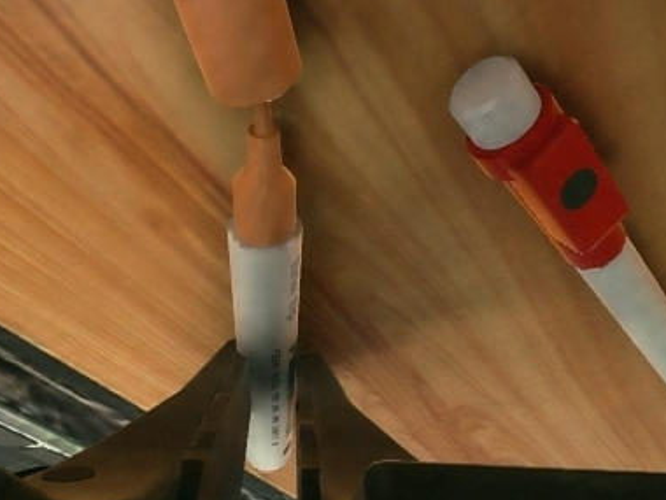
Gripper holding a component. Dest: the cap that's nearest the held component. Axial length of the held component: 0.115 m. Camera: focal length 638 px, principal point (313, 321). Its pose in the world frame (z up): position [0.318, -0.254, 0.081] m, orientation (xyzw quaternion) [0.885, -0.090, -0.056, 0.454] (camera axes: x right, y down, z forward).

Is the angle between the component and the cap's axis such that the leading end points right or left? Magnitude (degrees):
15° right
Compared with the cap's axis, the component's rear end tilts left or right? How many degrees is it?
15° left
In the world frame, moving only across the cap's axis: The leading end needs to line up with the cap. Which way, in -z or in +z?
+z
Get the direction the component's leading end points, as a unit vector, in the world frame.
[0.26, 0.97, -0.03]
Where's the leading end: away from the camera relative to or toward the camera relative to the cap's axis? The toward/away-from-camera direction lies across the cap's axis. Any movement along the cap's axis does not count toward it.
away
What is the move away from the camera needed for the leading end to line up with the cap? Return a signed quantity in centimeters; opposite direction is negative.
-0.21
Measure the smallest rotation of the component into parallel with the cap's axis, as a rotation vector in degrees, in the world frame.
[2, 0, 15]
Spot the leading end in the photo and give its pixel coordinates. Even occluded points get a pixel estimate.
(263, 99)
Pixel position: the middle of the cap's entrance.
(255, 79)
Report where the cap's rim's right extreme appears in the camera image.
(295, 65)
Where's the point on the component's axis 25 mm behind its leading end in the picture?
(264, 228)
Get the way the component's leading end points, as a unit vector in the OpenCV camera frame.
[0.05, -0.60, -0.79]
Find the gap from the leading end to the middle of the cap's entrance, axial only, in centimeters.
0.47
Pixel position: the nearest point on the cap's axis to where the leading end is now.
(265, 108)
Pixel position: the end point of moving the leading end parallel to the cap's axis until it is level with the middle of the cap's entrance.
(253, 70)
